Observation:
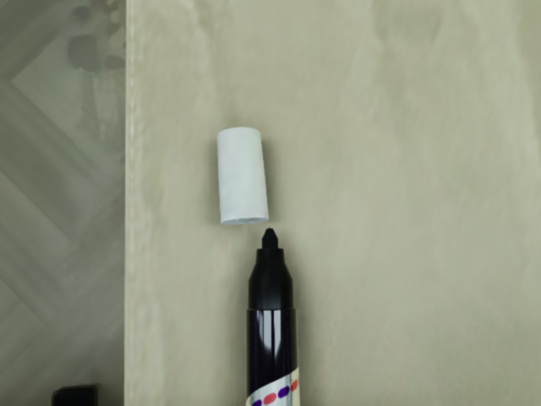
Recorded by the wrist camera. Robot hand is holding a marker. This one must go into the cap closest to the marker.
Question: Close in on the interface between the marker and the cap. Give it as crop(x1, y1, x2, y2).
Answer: crop(170, 180, 340, 350)
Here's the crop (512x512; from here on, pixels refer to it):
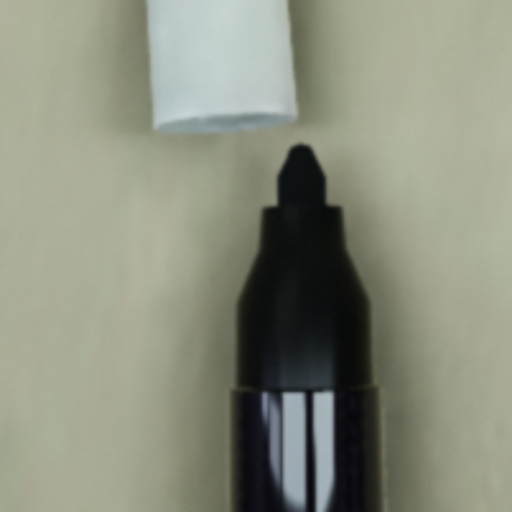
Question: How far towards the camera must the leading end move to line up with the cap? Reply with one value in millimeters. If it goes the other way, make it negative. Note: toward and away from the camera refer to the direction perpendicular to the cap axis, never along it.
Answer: -2.4
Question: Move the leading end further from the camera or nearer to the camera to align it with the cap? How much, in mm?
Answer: further, 2.4 mm
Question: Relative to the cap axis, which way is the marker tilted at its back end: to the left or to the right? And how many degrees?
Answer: left, 3.6°
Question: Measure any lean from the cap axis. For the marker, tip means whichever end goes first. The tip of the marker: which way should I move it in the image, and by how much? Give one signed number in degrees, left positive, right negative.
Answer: 3.6°
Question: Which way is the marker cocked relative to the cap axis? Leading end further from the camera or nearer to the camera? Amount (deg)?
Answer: further, 1.5°
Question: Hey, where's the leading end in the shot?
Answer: (300, 143)
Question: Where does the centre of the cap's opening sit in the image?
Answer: (225, 123)
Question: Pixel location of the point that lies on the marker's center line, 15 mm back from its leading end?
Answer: (303, 297)
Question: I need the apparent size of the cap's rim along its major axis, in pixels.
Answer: 140 px
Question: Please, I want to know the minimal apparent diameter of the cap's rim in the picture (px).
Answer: 18 px
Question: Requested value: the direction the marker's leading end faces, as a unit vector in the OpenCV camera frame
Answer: [-0.02, -0.98, 0.19]
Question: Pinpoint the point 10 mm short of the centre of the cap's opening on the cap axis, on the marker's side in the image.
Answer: (232, 223)
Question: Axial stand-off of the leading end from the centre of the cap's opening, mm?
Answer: 2.8 mm
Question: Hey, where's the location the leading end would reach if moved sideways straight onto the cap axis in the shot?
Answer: (227, 151)
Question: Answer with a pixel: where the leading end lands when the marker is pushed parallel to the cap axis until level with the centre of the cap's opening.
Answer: (298, 115)
